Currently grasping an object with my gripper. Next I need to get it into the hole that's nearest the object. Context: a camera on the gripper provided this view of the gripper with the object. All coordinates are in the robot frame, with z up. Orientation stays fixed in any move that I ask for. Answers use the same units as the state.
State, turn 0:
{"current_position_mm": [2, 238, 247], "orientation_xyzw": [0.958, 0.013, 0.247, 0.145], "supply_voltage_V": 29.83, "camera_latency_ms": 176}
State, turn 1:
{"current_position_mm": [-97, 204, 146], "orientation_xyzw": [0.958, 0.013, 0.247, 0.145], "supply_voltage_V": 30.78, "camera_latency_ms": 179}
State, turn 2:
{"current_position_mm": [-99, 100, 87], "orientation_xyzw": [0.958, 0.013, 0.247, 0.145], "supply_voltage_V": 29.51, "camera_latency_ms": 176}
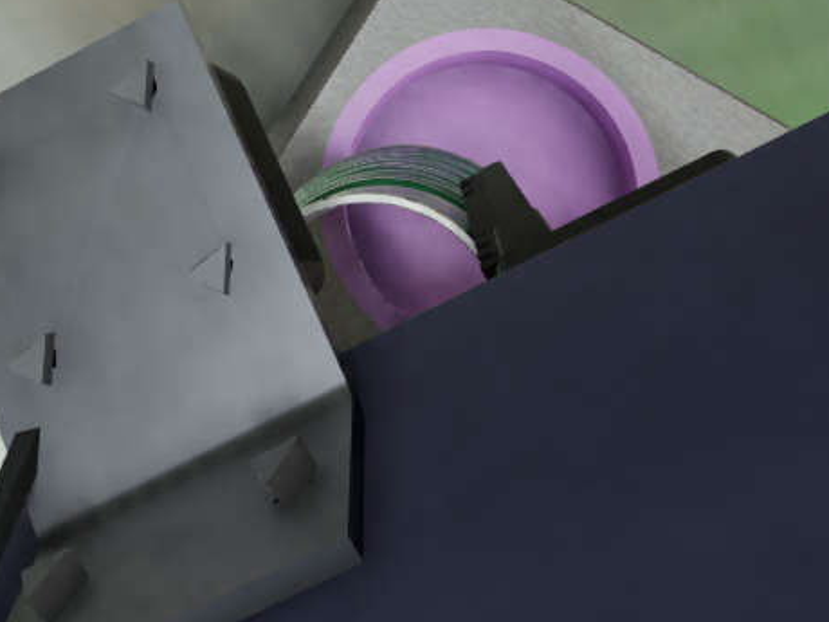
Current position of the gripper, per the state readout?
[-99, 100, 87]
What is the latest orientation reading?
[0.958, 0.013, 0.247, 0.145]
